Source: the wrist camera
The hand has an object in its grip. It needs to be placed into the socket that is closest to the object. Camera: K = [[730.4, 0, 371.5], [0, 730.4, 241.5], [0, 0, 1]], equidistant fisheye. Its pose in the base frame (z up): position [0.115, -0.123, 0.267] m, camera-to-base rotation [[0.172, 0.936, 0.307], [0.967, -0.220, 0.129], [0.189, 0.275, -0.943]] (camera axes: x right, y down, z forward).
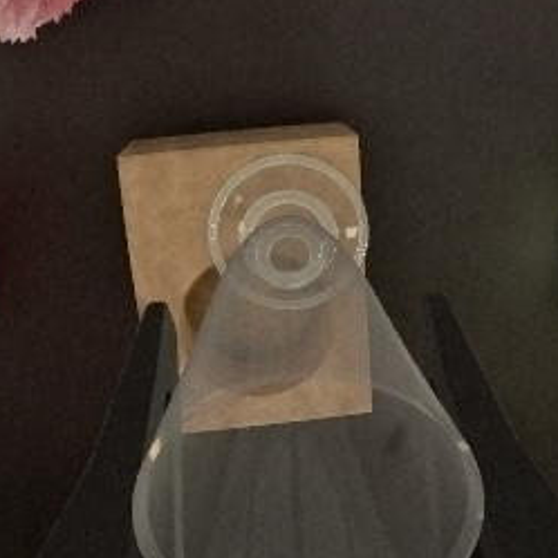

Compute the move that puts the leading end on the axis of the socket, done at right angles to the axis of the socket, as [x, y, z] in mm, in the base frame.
[30.4, -17.1, 0.0]

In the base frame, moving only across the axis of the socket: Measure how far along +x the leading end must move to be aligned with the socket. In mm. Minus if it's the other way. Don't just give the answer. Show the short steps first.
Move right ≈ -15.7 mm, along [0.05, 1.00, 0.00]
Move to the far side ≈ 31.2 mm, along [1.00, -0.05, 0.00]
x: -15.7 × 0.05 + 31.2 × 1.0 = 30.4 mm
Answer: 30.4

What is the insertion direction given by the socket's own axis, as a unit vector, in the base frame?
[0.00, 0.00, -1.00]

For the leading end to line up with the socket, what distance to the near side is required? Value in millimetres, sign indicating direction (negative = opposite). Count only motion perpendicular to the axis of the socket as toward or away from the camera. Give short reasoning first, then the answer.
Leading end at (288, 232), socket at (257, 326)
Gap along the axis ≈ 1.8 mm
Pushed straight in, it lands at (287, 231)
Its miss has a component of 88.7 px to the near side
Scale that way ≈ 2.84 px/mm
Offset = 88.7 / 2.84 = 31.2 mm
Answer: -31.2

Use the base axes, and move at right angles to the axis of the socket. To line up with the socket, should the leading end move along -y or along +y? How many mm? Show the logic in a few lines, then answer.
Move right ≈ -15.7 mm, along [0.05, 1.00, 0.00]
Move to the far side ≈ 31.2 mm, along [1.00, -0.05, 0.00]
y: -15.7 × 1.0 + 31.2 × -0.05 = -17.3 mm
Answer: 17.3 mm -y

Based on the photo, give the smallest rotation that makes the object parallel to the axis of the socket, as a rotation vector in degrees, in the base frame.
[-3, 1, 0]

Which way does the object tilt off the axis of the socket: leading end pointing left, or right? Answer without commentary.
Right

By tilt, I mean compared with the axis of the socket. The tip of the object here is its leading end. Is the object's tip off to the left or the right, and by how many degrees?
The right, 3°

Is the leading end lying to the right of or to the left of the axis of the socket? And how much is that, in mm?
15.7 mm right

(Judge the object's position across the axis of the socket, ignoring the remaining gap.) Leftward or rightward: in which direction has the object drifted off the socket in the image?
Rightward

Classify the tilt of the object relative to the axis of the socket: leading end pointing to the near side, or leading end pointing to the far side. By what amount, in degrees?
1° to the far side

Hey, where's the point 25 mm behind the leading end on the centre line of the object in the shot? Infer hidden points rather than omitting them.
(290, 255)

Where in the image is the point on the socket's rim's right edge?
(334, 312)

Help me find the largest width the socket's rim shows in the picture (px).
157

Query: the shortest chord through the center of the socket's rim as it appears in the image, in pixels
145

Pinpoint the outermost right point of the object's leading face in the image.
(368, 219)

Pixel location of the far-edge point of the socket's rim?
(271, 395)

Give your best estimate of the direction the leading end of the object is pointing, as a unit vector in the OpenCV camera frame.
[-0.13, -0.28, 0.95]

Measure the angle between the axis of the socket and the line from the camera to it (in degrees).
23

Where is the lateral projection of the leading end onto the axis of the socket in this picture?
(257, 328)

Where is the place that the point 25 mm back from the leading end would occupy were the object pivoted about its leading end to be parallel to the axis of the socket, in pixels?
(295, 255)

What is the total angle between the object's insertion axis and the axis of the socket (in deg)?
3
